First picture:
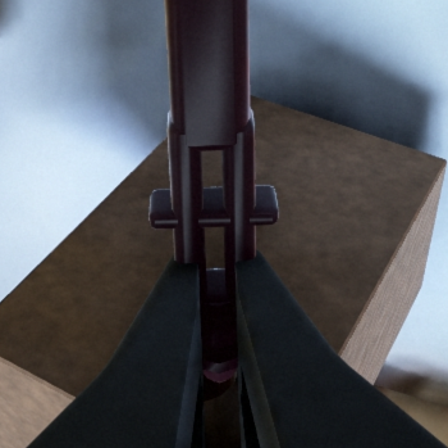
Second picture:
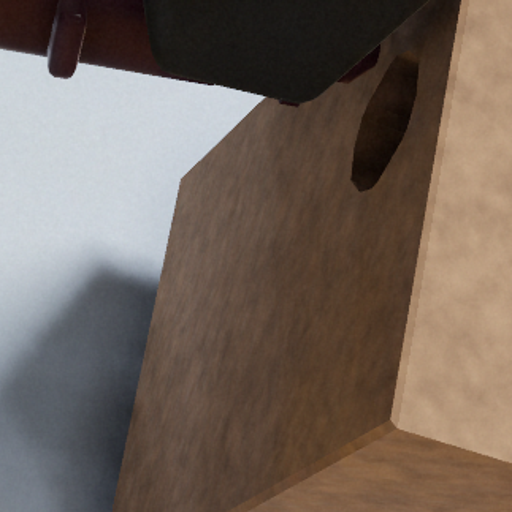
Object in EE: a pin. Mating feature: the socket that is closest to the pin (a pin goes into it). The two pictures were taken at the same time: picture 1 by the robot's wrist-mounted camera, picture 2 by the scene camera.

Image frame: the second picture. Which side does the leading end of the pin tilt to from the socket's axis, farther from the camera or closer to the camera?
closer
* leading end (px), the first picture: [219, 375]
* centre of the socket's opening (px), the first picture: [195, 362]
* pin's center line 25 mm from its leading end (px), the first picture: [214, 220]
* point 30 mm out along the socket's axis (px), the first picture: [192, 204]
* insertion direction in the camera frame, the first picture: [-0.01, 0.82, 0.57]
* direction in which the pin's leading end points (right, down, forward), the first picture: [0.02, 0.91, 0.42]
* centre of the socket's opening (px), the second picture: [384, 121]
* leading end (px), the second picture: [376, 53]
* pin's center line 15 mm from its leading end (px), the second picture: [206, 23]
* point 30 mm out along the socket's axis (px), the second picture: [57, 5]
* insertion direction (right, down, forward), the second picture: [0.90, 0.27, 0.35]
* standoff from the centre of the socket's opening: 2.5 mm
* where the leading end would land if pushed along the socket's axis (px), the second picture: [402, 63]
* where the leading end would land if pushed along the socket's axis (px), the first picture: [219, 387]
